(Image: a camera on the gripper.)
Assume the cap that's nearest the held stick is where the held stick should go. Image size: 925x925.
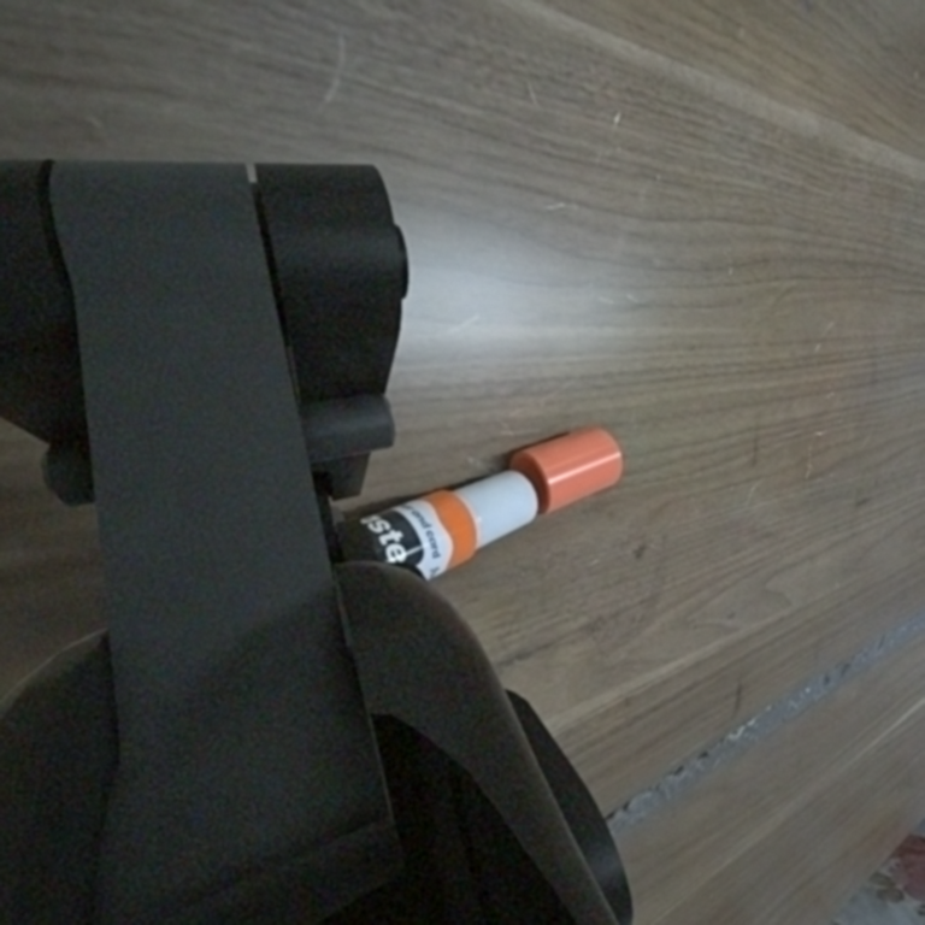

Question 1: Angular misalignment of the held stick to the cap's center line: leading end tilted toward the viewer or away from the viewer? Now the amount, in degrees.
15.7° away
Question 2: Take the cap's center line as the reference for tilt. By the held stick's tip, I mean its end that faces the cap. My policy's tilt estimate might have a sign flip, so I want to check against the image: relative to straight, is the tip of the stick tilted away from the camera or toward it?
The tip is tilted away from the camera.
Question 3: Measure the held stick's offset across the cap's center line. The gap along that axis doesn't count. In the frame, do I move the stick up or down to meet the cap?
up
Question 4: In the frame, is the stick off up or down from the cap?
down
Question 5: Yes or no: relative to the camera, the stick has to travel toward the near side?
Yes
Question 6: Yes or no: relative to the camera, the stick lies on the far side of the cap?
Yes
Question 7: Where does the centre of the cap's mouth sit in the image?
(528, 483)
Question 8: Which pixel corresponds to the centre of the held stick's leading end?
(515, 497)
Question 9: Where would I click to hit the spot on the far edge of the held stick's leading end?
(498, 504)
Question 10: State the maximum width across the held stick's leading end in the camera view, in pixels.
56
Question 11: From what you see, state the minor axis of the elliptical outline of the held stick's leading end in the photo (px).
39
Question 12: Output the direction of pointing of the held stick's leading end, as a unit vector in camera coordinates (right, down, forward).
[0.73, -0.24, 0.64]
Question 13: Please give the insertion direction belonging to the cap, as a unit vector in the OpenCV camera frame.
[0.86, -0.29, 0.41]
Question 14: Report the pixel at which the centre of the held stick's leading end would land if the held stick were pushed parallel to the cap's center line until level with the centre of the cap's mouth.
(528, 492)
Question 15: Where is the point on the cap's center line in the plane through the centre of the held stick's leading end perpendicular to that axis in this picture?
(515, 489)
